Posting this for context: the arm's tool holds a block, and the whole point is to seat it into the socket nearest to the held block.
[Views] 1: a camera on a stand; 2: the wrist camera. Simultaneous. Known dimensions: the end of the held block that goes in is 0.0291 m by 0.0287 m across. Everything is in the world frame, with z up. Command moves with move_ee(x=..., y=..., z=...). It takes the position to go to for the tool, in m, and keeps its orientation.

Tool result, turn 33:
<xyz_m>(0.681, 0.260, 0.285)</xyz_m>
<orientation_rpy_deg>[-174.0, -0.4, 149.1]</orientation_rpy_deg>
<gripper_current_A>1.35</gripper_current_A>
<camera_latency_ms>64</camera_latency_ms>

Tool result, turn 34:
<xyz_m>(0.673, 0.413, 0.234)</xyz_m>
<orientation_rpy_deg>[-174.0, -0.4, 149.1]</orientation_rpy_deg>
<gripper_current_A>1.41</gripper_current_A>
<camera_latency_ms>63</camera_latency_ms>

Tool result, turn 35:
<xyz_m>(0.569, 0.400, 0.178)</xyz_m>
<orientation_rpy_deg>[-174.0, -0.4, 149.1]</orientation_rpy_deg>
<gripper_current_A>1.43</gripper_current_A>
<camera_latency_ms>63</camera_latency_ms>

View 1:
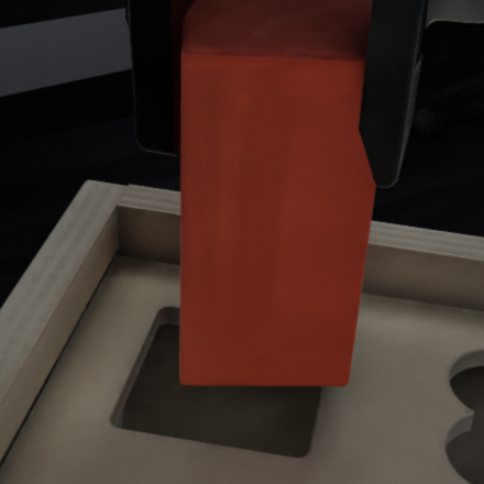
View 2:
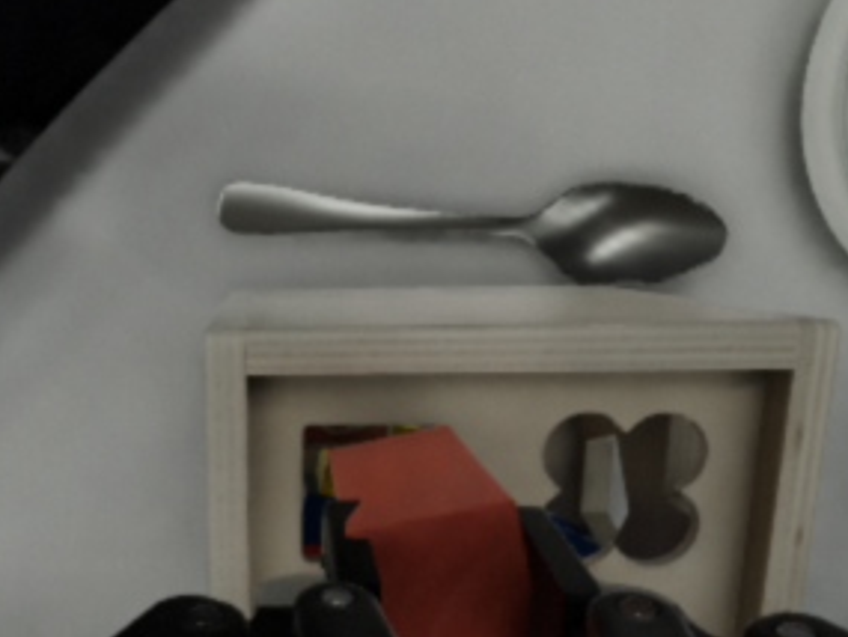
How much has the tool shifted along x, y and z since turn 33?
(-0.112, 0.140, -0.107)

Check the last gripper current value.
1.43 A

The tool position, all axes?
(0.569, 0.400, 0.178)

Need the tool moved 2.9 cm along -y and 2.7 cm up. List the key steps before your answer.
Now at (0.569, 0.400, 0.178)
Move by (0.000, -0.029, 0.027)
x: 0.569 + 0.000 = 0.569
y: 0.400 - 0.029 = 0.371
z: 0.178 + 0.027 = 0.205
Answer: move_ee(x=0.569, y=0.371, z=0.205)
